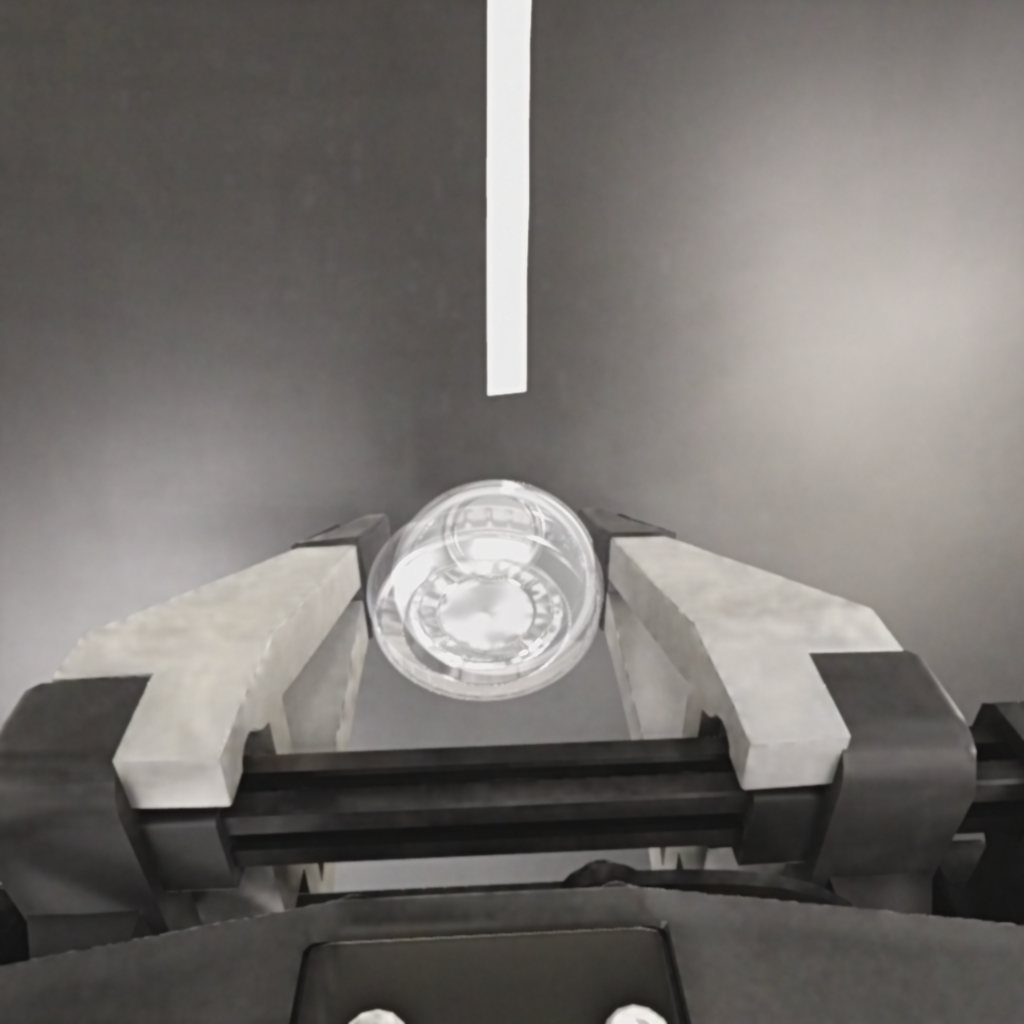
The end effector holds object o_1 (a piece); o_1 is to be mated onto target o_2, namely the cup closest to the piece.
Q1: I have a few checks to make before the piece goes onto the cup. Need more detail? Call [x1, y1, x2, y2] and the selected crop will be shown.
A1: [280, 440, 730, 890]
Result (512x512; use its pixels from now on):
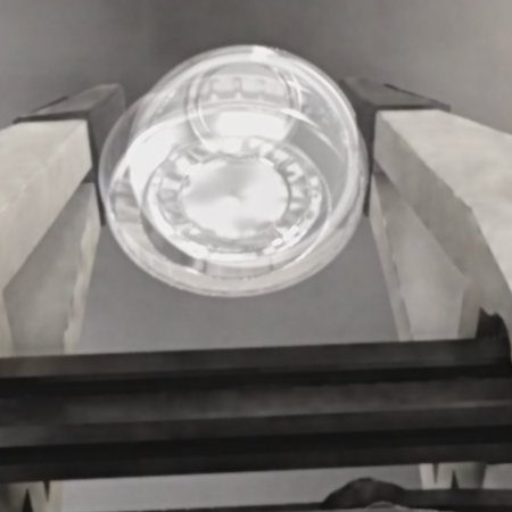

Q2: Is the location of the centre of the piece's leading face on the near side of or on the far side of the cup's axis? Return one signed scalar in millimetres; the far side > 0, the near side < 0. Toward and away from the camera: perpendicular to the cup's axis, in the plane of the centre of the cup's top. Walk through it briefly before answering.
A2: Leading end at (234,180), cup at (246,163)
Gap along the axis ≈ 6.9 mm
Pushed straight on, it lands at (234,165)
Its miss has a component of 2.4 px to the far side
Scale that way ≈ 5.08 px/mm
Offset = 2.4 / 5.08 = 0.5 mm
So: +0.5

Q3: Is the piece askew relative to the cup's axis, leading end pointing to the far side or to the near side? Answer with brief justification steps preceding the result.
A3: If it were straight, the piece would be seen about 23° from end-on
It's seen about 40° from end-on
Its back end leans 40 - 23 = 17° to the far side, so its leading end points to the near side
So: Near side

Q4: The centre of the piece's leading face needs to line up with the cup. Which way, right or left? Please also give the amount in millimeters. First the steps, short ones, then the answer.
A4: Leading end at (234,180), cup at (246,163)
Gap along the axis ≈ 6.9 mm
Pushed straight on, it lands at (234,165)
Its miss has a component of 11.3 px left
Scale that way ≈ 5.46 px/mm
Offset = 11.3 / 5.46 = 2.1 mm
So: 2.1 mm right
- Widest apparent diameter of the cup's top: 239 px
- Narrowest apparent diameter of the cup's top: 222 px
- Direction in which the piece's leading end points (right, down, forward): [-0.05, -0.54, 0.84]
